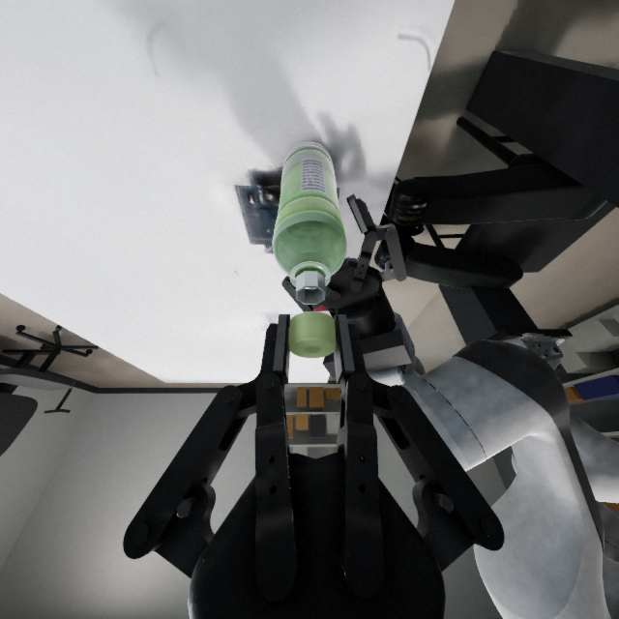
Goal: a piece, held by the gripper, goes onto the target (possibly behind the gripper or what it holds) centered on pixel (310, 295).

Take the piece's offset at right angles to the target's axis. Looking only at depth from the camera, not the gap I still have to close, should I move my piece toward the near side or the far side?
Toward the far side.
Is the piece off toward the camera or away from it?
toward
